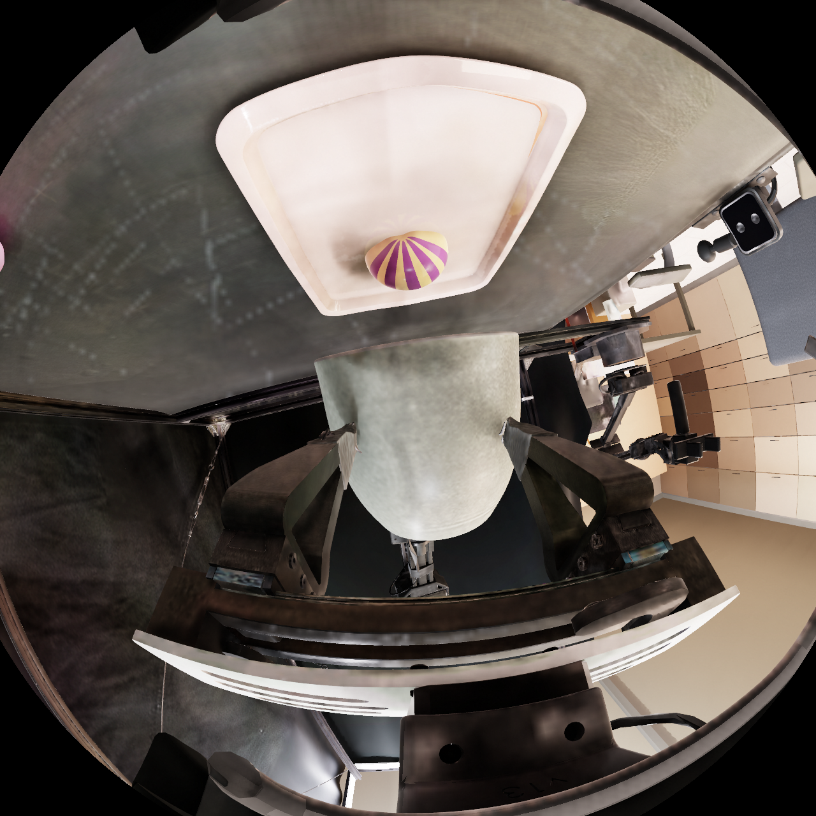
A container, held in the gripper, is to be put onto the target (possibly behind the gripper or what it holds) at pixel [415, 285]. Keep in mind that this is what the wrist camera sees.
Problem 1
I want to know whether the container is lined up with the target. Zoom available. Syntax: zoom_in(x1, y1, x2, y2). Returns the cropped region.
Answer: zoom_in(290, 210, 590, 510)
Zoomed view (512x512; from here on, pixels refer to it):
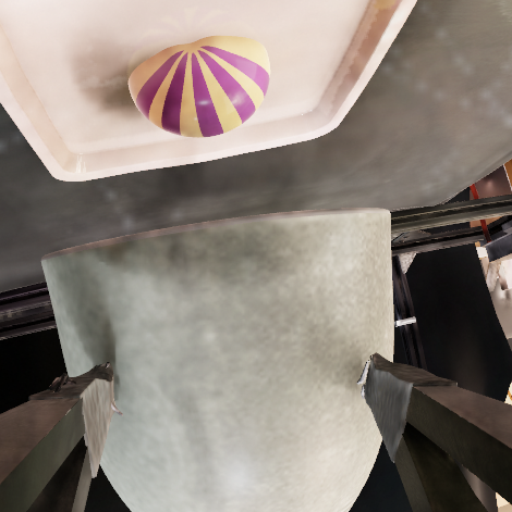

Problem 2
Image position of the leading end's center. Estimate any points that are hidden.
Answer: [216, 229]

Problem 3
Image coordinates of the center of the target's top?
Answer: [214, 129]

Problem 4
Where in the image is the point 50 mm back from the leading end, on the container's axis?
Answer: [234, 365]

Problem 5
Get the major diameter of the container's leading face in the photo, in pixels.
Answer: 349 px

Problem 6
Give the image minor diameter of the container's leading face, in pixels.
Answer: 19 px

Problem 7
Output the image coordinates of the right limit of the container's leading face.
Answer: [384, 210]

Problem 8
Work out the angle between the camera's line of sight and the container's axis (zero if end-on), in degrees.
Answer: 87°

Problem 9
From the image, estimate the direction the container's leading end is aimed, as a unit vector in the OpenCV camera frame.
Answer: [-0.13, -0.98, -0.14]

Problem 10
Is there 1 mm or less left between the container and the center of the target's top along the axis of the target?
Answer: No

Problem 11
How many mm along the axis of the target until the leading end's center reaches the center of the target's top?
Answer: 40.1 mm

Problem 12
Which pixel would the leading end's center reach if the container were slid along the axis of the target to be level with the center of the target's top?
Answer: [193, 131]

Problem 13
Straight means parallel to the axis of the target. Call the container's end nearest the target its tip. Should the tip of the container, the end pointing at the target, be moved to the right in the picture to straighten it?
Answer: No

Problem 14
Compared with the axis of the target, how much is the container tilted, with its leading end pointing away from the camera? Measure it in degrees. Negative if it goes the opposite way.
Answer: -12

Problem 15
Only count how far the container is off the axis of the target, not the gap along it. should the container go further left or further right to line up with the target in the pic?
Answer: further right

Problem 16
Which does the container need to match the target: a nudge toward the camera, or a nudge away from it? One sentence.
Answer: It needs a nudge away from the camera.

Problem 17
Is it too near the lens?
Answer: Yes
